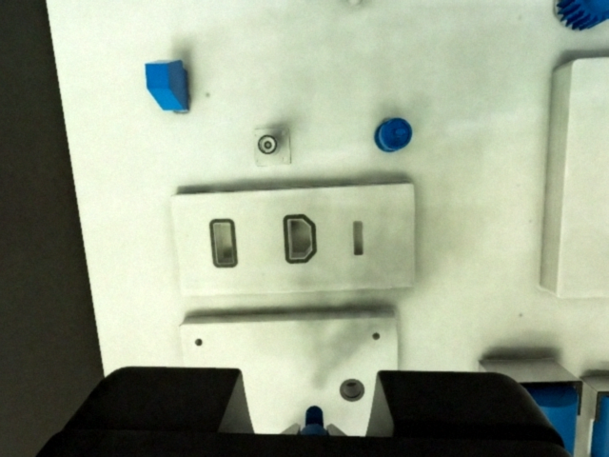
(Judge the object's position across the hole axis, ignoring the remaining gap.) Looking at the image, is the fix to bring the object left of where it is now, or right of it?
The fix is to bring it right.
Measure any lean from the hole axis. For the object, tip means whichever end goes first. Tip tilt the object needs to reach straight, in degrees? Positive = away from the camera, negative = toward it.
-10°
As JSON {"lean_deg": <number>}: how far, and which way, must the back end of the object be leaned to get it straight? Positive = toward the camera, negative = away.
{"lean_deg": -10}
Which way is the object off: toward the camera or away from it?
Away from the camera, 1.6 mm.
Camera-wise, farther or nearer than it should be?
Farther
